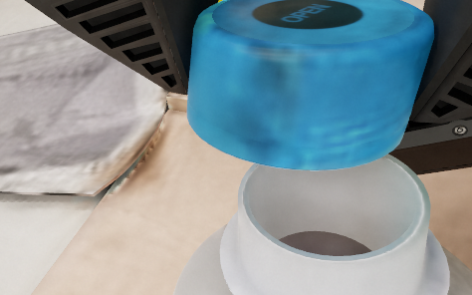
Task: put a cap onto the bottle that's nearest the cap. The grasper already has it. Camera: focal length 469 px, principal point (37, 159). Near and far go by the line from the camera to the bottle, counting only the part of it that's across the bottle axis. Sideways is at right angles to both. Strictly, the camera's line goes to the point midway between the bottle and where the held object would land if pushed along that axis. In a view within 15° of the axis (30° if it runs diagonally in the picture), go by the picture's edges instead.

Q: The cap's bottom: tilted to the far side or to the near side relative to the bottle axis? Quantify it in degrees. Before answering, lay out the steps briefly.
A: If it were straight, the cap would be seen about 49° from end-on
It's seen about 62° from end-on
Its top leans 62 - 49 = 13° to the far side, so its bottom points to the near side
So: Near side, 13 degrees
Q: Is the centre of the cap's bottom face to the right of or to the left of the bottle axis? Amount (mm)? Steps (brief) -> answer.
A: Bottom at (285, 117), bottle at (325, 196)
Gap along the axis ≈ 6.8 mm
Pushed straight on, it lands at (286, 147)
Its miss has a component of 39.2 px left
Scale that way ≈ 7.1 px/mm
Offset = 39.2 / 7.1 = 5.5 mm
So: Left, 5.5 mm
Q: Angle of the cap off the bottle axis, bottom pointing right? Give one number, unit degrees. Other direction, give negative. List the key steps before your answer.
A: Bottom at (285, 117)
10 mm back along its center line: (296, 59)
If it were straight, that would be at (284, 67)
The difference has a component of 11.8 px right
At about 7.57 px/mm, that's 11.8 / 7.57 = 1.6 mm
Its top leans asin(1.6 / 10) = 9° that way, so its bottom points left
So: -9
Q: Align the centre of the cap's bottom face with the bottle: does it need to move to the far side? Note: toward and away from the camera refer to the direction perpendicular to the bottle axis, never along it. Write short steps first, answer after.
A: Bottom at (285, 117), bottle at (325, 196)
Gap along the axis ≈ 6.8 mm
Pushed straight on, it lands at (286, 147)
Its miss has a component of 48.0 px to the far side
Scale that way ≈ 4.51 px/mm
Offset = 48.0 / 4.51 = 10.6 mm
So: No
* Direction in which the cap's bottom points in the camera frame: [0.12, 0.83, 0.54]
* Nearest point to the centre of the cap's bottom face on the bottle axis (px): (327, 165)
